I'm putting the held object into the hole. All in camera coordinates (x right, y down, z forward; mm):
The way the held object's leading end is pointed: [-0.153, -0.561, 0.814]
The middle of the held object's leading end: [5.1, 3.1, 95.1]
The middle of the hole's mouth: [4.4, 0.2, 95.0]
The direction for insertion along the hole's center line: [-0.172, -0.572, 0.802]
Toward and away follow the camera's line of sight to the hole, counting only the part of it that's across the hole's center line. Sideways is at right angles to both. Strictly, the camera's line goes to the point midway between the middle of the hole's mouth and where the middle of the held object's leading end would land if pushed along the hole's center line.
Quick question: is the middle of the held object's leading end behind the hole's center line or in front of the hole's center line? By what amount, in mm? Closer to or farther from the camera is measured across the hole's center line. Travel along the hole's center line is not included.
Behind, 2.5 mm
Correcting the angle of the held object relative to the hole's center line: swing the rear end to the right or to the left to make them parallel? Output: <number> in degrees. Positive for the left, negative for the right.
-1
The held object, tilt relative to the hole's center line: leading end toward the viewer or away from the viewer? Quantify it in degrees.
Away, 1°
